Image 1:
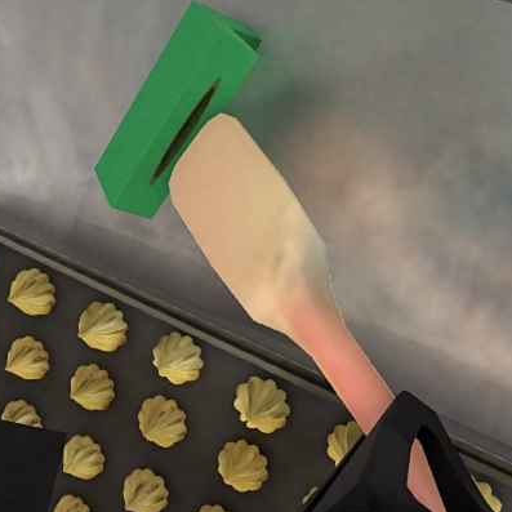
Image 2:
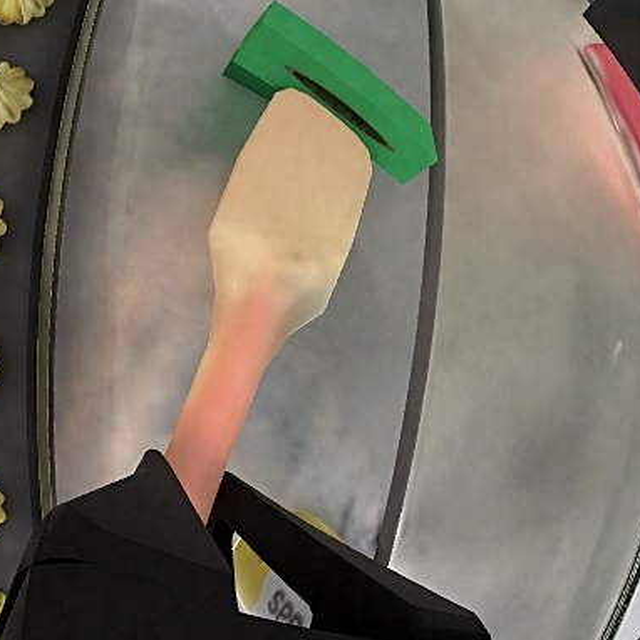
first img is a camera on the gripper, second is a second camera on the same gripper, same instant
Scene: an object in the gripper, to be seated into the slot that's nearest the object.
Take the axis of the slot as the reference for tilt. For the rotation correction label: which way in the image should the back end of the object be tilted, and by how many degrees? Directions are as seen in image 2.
Right, 9°

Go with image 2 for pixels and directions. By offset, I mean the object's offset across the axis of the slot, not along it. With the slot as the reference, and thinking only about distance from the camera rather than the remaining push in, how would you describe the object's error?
Further from the camera than the target

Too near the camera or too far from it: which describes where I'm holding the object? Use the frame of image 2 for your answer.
Too far from it.

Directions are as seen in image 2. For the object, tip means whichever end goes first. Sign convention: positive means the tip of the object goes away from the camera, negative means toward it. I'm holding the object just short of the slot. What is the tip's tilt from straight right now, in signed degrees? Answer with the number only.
-5

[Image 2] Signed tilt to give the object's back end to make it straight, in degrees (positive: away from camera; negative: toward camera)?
-5°

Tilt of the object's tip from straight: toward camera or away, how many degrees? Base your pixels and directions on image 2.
Toward, 5°

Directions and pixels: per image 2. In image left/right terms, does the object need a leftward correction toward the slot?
No

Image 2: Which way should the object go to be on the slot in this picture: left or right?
right

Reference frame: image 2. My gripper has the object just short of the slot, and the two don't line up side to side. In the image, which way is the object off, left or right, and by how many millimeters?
Left, 4 mm
